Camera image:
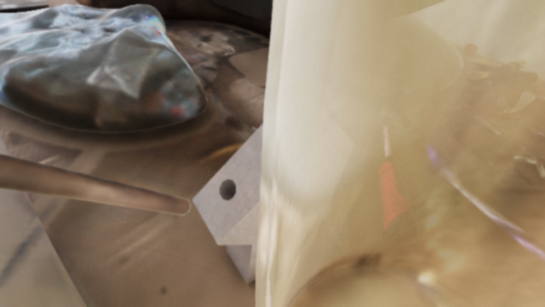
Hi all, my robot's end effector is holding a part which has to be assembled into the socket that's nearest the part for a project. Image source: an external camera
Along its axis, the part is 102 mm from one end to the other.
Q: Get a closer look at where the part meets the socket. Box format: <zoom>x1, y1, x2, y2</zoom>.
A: <zoom>80, 107, 280, 307</zoom>
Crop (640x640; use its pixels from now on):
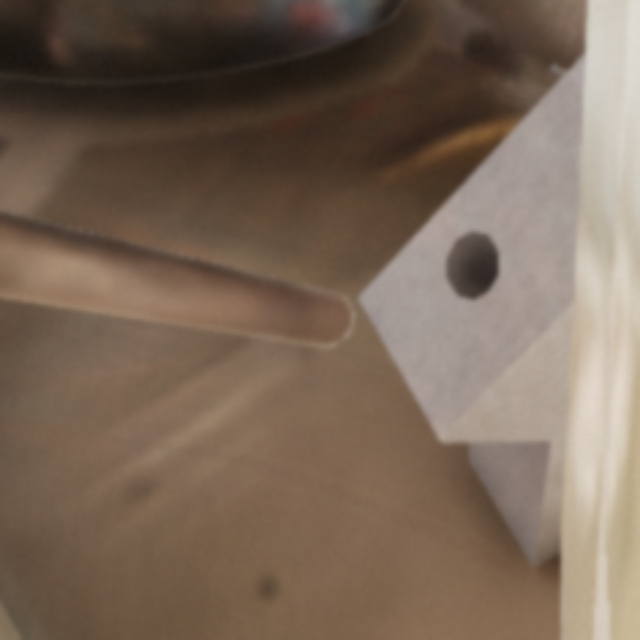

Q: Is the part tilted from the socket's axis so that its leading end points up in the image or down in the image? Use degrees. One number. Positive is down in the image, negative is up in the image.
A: 1

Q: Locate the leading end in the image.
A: [345, 322]

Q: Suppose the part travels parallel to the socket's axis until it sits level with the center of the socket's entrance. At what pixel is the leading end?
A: [455, 337]

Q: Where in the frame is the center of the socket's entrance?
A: [472, 265]

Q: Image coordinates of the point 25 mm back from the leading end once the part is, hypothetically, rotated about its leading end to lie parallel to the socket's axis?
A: [82, 285]

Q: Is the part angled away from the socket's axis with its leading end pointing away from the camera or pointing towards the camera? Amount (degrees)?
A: Towards, 1 deg

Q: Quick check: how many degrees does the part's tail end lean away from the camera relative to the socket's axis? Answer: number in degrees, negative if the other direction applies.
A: 1

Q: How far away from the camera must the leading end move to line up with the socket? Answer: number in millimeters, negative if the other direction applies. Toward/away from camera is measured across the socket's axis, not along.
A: 0

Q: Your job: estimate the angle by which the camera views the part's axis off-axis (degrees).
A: 46 deg
